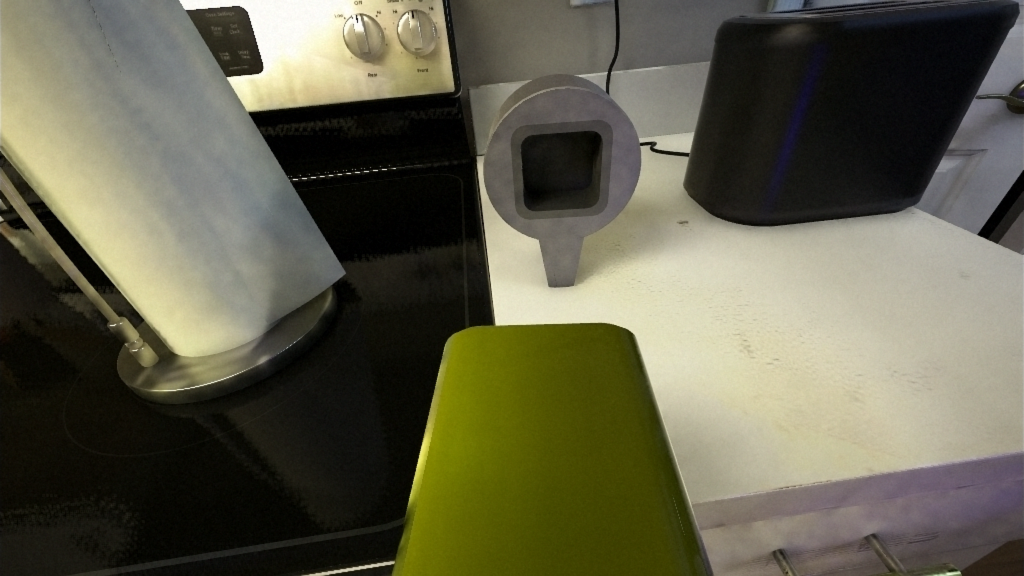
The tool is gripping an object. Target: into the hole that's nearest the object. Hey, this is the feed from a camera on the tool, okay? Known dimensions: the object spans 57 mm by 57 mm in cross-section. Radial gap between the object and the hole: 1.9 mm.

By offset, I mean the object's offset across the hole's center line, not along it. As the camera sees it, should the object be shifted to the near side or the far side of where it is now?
the far side
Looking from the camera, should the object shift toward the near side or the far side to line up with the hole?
Far side
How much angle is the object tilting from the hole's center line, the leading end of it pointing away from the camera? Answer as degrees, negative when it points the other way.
0
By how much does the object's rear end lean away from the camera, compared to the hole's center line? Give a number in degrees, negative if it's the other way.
0
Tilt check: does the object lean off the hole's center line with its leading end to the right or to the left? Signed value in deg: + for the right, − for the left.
1
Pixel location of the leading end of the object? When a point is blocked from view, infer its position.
[540, 382]
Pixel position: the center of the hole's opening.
[561, 173]
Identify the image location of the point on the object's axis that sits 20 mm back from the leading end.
[543, 436]
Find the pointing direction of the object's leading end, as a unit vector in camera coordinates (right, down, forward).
[0.03, -0.60, 0.80]
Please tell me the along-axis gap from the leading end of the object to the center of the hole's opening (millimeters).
208.6
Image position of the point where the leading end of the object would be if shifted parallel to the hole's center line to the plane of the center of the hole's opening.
[528, 167]
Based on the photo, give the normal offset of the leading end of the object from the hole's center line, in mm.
25.7
